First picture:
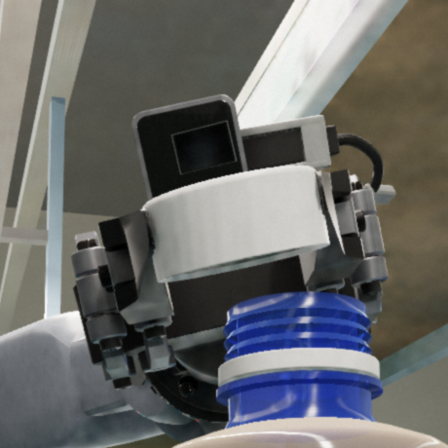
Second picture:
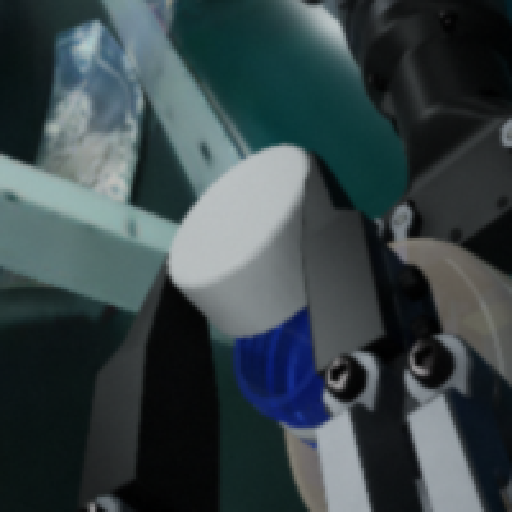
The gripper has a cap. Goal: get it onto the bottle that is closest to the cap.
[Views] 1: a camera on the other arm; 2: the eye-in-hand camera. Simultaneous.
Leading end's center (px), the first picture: [243, 264]
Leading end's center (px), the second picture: [282, 260]
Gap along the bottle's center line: 8 mm
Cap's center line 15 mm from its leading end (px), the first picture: [228, 188]
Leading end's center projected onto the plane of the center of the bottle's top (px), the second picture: [312, 275]
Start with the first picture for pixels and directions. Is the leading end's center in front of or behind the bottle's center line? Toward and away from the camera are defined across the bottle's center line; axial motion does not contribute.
In front
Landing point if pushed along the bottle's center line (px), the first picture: [244, 304]
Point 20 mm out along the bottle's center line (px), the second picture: [206, 296]
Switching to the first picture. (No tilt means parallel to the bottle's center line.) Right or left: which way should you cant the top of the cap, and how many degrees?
Right, 10 degrees
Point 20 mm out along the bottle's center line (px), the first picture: [294, 218]
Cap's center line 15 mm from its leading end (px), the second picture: [235, 210]
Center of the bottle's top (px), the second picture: [280, 331]
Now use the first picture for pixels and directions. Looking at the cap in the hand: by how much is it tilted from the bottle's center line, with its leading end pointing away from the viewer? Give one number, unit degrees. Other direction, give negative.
16
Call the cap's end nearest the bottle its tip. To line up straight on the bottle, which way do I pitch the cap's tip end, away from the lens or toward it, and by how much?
Toward the lens, 16°
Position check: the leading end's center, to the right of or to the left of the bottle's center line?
Left
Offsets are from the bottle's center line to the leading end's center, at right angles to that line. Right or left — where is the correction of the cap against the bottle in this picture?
Right
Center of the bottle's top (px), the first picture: [296, 312]
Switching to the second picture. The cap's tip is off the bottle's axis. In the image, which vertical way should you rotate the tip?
Up
